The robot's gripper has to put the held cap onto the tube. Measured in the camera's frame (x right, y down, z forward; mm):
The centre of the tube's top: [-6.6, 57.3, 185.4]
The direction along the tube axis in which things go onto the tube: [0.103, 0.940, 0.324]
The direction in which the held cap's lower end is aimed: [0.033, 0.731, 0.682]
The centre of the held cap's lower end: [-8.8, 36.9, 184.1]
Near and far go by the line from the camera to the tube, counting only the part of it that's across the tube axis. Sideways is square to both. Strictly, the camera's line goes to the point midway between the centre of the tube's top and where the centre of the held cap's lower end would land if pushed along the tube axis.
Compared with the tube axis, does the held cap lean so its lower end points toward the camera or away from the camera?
Away
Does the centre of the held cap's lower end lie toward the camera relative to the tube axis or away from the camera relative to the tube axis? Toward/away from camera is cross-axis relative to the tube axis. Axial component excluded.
Away
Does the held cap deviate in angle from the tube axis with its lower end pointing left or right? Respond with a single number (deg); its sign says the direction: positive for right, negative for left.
-1
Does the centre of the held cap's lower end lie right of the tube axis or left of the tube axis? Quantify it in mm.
Right, 0.5 mm
